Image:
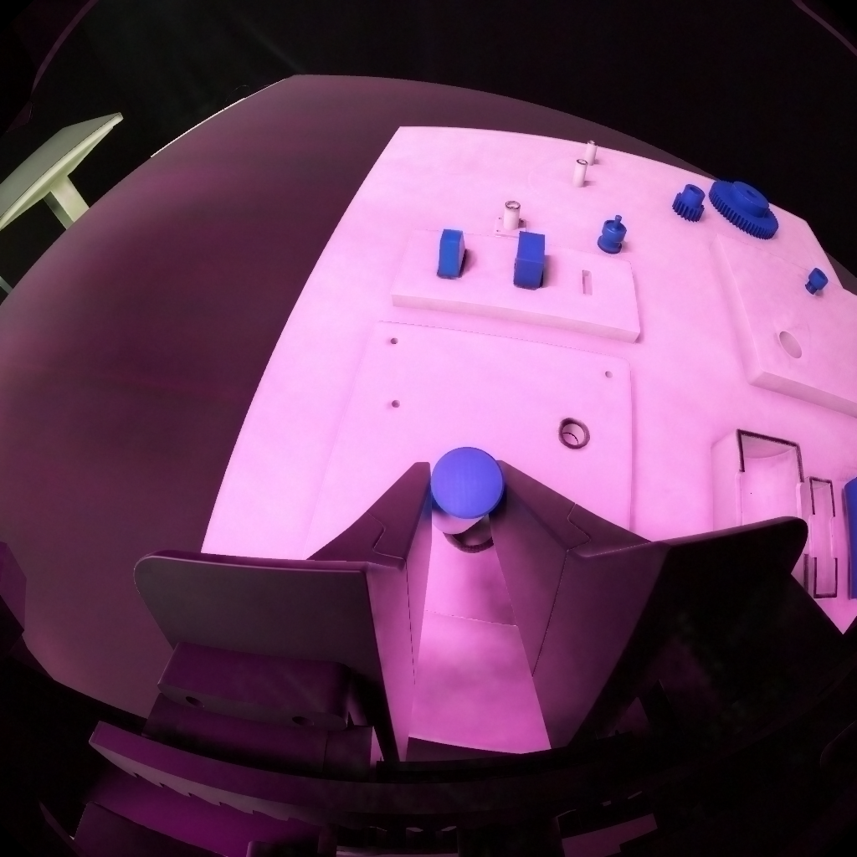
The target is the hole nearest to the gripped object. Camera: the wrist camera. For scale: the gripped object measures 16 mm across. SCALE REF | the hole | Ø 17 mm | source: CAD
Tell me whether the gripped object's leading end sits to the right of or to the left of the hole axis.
left

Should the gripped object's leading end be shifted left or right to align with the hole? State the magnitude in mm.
6.6 mm right

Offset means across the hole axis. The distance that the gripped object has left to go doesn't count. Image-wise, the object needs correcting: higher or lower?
Lower

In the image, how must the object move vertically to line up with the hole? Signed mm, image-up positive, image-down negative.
-3.2 mm

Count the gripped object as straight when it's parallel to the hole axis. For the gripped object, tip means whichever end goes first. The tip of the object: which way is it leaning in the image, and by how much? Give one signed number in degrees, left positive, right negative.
4.2°

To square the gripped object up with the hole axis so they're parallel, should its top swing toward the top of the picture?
yes

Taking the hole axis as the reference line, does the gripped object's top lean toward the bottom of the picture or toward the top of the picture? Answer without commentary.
down

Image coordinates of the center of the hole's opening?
[472, 520]

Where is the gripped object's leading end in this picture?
[452, 510]

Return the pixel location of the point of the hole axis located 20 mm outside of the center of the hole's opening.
[475, 507]

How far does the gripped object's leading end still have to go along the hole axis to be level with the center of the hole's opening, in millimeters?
Hard to tell from nearly end-on: probably 0 to 13 mm. A look from the side would settle it.

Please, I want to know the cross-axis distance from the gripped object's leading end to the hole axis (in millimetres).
7.3
